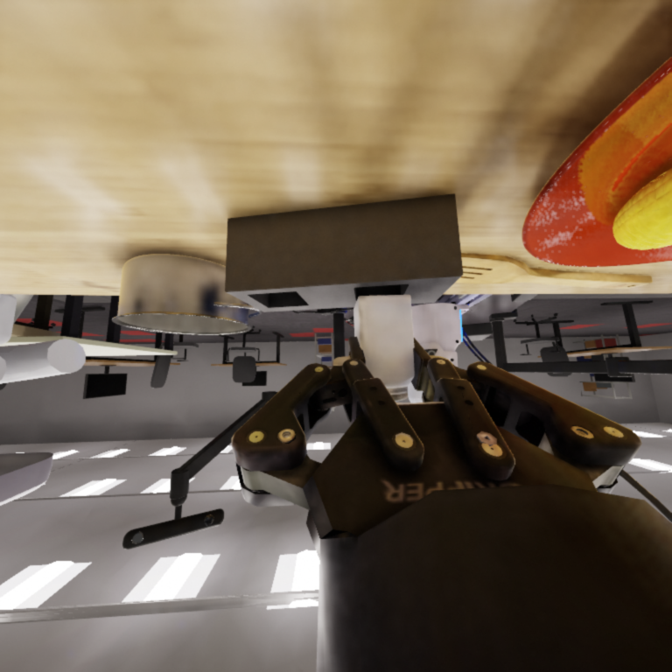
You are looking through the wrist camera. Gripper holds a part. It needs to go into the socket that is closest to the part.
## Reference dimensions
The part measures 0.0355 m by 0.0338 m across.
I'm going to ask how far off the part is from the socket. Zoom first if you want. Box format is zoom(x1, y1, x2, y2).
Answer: zoom(300, 240, 460, 400)
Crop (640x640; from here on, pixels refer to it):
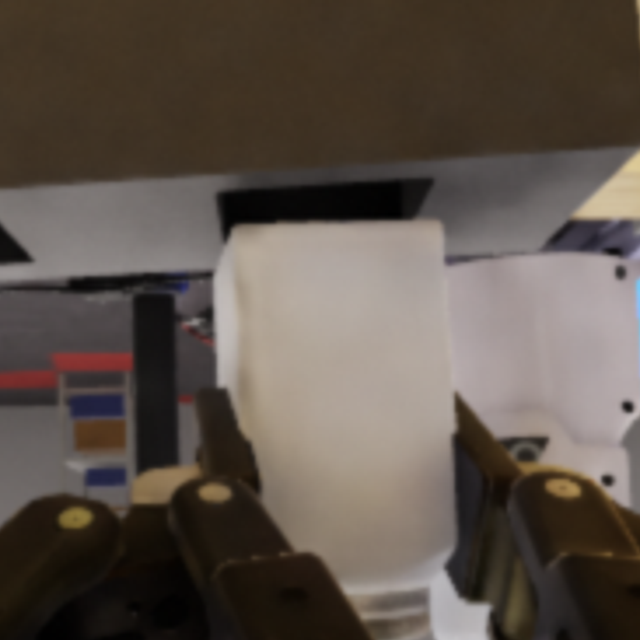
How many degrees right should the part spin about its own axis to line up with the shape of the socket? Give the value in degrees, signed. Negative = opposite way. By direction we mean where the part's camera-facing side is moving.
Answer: -8
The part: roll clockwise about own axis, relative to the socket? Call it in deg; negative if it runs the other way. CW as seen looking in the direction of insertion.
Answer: 8
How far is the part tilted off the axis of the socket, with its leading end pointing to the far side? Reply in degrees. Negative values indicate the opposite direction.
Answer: -1
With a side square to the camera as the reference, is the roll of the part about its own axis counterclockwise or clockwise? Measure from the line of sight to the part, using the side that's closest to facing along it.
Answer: clockwise
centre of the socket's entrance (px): (318, 218)
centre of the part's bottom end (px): (316, 249)
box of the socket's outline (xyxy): [214, 176, 437, 251]
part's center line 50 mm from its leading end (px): (331, 534)
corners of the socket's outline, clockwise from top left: (214, 191), (437, 176), (403, 241), (224, 251)
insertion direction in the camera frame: [-0.02, -0.99, 0.13]
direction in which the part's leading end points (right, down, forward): [-0.03, -0.99, 0.12]
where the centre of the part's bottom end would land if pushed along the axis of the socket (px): (314, 221)
